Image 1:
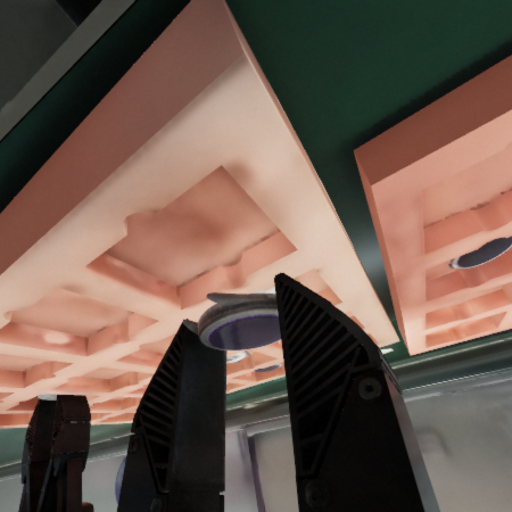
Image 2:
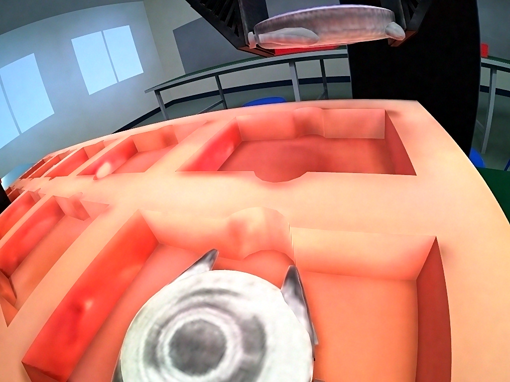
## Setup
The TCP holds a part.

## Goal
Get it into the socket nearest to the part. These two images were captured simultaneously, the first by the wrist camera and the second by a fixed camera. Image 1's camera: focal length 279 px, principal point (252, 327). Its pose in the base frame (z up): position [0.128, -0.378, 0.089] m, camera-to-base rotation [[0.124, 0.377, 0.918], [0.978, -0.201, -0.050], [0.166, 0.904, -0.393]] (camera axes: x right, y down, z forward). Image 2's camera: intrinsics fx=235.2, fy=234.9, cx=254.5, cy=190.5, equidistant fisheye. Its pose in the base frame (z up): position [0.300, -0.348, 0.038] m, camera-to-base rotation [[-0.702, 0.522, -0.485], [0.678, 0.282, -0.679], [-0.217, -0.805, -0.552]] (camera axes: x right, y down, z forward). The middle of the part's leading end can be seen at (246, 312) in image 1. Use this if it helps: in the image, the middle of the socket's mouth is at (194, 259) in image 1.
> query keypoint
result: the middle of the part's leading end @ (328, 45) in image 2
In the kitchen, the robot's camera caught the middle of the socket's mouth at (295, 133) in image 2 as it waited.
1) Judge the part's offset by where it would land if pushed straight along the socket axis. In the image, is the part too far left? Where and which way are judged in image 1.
No
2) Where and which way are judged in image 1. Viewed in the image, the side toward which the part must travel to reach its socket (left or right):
Left
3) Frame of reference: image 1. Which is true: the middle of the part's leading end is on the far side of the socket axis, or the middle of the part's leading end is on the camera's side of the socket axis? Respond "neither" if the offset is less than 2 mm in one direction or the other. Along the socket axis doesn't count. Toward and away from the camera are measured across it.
Camera's side
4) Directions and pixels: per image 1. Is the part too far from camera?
No
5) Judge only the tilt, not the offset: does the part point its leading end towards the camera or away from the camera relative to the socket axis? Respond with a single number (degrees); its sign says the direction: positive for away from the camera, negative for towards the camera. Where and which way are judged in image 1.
0
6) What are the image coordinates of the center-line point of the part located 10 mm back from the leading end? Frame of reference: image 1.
(250, 334)
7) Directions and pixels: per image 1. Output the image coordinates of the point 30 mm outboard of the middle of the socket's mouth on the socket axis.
(200, 316)
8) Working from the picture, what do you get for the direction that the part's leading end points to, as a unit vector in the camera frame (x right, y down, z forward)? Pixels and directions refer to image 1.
[-0.17, -0.91, 0.39]
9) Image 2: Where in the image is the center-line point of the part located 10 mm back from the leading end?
(322, 14)
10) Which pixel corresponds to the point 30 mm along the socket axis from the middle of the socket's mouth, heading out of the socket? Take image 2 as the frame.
(281, 57)
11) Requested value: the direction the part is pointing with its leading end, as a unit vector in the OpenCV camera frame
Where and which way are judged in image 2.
[0.22, 0.80, 0.55]
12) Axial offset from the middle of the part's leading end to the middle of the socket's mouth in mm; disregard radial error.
32.7 mm
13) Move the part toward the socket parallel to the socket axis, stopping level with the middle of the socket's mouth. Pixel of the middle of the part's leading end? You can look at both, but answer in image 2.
(339, 141)
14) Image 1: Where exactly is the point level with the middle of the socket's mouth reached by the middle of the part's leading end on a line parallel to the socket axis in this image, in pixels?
(235, 251)
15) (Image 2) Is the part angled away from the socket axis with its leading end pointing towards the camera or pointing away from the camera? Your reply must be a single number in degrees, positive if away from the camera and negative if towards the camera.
0
